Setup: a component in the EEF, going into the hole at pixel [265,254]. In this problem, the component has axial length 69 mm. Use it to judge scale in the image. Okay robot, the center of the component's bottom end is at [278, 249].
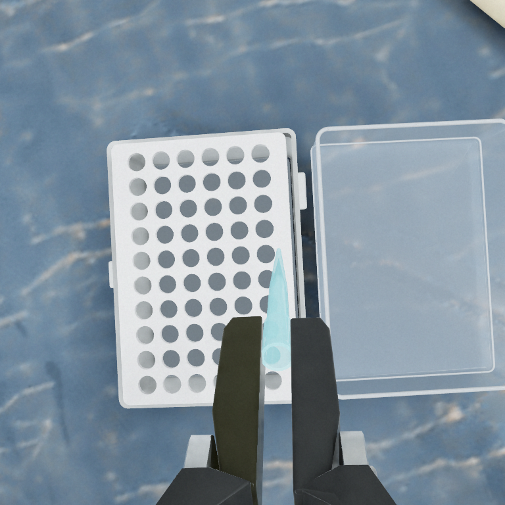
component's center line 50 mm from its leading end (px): [278, 318]
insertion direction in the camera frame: [0.08, 0.01, 1.00]
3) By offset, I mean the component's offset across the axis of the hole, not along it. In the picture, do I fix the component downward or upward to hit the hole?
Fix it downward in the picture.
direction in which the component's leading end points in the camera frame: [0.05, -0.42, 0.91]
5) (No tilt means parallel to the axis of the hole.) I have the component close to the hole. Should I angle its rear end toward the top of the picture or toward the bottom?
Top
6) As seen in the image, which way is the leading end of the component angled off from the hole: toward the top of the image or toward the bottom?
top
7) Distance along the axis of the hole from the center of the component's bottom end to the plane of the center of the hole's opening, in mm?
Hard to tell from nearly end-on: roughly 0 to 17 mm. A look from the side would settle it.
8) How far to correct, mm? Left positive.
5.9 mm
